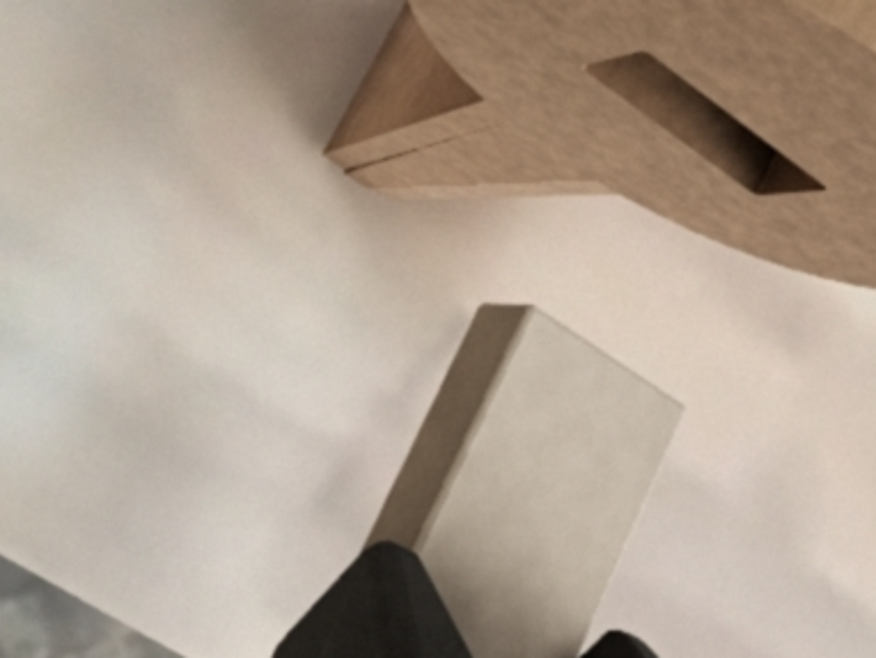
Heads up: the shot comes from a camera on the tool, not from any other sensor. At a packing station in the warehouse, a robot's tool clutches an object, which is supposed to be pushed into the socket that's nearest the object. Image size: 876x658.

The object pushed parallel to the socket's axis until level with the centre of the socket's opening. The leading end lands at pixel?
(699, 127)

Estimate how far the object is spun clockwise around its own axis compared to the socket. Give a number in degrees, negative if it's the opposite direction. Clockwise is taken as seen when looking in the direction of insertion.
+6

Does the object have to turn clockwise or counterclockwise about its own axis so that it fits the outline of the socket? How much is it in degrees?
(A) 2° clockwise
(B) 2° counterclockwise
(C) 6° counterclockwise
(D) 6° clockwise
C

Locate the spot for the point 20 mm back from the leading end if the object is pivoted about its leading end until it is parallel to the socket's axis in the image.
(476, 574)

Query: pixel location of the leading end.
(585, 354)

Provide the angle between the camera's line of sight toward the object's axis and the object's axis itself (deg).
76°

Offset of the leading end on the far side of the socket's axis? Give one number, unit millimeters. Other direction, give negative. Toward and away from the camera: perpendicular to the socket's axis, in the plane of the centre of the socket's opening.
+0.3

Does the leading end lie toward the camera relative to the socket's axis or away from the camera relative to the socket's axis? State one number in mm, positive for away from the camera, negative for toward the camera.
+0.3

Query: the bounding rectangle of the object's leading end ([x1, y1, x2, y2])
[478, 300, 690, 407]

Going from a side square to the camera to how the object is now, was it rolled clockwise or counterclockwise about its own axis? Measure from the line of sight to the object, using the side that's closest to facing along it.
Clockwise

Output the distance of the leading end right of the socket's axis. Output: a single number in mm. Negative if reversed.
-0.4

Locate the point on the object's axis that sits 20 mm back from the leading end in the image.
(483, 577)

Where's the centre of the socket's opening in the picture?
(704, 128)

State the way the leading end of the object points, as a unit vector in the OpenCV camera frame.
[0.40, -0.89, 0.23]

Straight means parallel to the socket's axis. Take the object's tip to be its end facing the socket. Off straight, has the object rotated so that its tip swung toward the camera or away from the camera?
Away from the camera

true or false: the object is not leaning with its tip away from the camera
false

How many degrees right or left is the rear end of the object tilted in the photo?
2° right.

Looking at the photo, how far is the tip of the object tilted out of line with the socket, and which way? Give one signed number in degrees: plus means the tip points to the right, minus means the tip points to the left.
-2°
